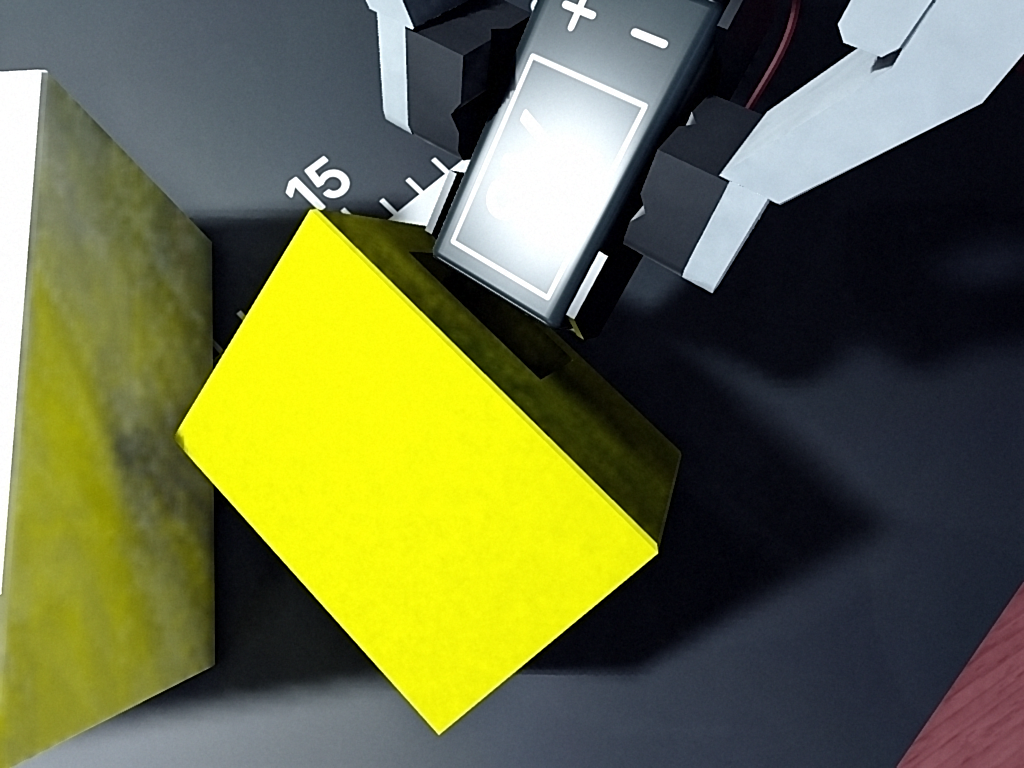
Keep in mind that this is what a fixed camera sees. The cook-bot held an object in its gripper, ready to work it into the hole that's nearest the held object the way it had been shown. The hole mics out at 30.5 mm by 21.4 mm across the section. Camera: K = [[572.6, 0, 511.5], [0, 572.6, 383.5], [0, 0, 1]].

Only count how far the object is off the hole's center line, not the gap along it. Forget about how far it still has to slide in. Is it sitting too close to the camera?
Yes
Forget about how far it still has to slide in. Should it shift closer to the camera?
No
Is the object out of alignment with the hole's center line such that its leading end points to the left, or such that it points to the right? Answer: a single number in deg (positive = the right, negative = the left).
13
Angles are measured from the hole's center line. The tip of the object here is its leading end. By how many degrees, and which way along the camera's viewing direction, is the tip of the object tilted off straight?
3° toward the camera
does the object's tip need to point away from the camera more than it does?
yes
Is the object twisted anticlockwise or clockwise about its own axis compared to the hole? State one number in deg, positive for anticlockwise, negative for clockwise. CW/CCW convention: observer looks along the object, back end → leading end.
-5
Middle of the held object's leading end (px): (511,298)
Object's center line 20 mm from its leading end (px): (565,187)
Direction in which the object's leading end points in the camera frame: [-0.43, 0.84, 0.34]
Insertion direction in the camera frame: [-0.62, 0.70, 0.37]
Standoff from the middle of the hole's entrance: 4.1 mm
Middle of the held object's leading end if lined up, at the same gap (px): (511,292)
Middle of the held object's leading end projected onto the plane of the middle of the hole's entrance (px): (496,316)
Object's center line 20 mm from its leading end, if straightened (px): (589,203)
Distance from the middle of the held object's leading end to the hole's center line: 3.2 mm
